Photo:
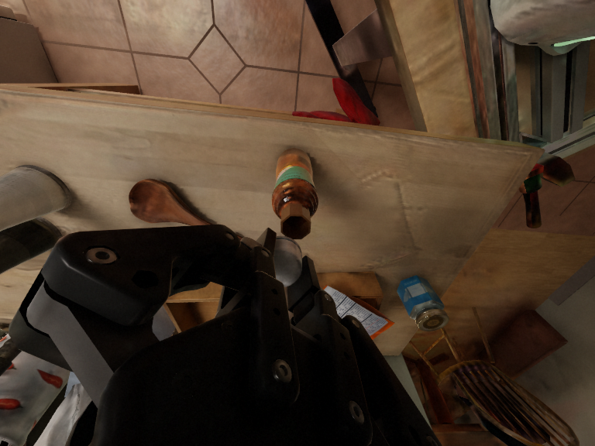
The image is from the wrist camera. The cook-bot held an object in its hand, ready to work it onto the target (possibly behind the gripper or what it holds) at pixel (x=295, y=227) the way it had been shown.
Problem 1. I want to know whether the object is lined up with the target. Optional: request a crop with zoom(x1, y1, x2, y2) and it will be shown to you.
zoom(240, 180, 360, 300)
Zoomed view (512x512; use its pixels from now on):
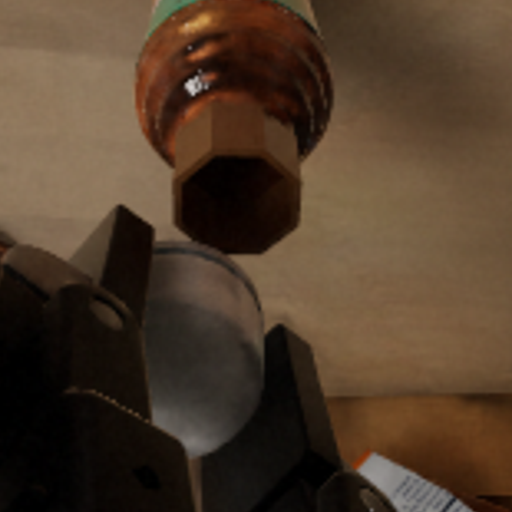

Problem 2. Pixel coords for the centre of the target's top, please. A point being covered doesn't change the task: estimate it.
[236, 204]

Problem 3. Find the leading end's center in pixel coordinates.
[174, 320]

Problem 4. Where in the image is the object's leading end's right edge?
[262, 321]

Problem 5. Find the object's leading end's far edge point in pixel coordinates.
[174, 397]

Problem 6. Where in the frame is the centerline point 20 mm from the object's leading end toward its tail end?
[170, 384]

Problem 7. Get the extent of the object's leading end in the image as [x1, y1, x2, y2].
[85, 238, 262, 397]

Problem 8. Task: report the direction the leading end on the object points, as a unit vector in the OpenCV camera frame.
[-0.05, -0.33, 0.94]

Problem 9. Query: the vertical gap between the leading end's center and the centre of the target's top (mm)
18.0 mm

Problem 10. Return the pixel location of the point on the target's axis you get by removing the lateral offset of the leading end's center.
[238, 267]

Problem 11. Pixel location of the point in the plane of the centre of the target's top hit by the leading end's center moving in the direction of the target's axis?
[178, 255]

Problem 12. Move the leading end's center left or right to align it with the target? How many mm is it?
Right, 10.3 mm

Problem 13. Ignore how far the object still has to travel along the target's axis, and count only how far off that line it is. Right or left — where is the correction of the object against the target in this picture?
Right

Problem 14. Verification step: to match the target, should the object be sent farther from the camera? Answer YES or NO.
NO

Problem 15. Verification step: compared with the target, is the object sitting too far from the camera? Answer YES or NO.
YES

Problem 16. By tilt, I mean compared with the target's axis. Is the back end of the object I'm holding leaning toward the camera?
Yes.

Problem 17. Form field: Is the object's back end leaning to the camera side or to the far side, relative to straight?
The back end leans 14° to the camera side.

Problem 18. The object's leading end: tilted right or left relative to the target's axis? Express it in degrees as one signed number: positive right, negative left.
-1

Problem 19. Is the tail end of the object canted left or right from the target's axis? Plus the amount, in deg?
Right, 1 degree
